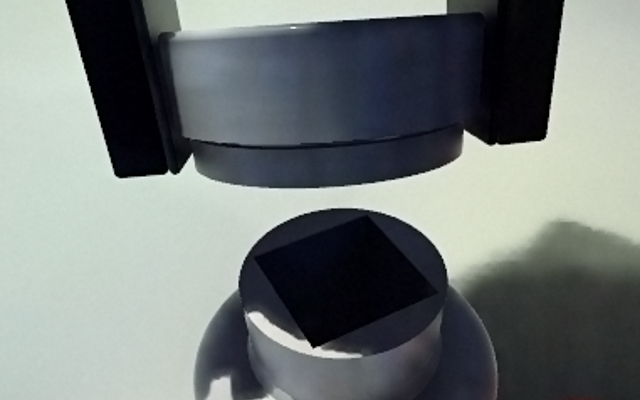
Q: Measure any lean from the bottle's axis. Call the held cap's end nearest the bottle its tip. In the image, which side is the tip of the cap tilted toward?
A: Right

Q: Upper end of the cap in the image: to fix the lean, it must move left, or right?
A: right

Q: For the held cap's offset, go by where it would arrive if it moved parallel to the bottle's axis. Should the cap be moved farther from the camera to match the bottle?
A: No

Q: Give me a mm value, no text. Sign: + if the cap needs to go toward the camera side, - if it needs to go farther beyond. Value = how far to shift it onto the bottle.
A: 8

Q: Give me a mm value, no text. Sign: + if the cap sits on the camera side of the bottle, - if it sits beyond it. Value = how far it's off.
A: -8

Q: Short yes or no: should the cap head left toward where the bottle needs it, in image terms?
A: No

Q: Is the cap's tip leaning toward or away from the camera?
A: It's leaning toward the camera.
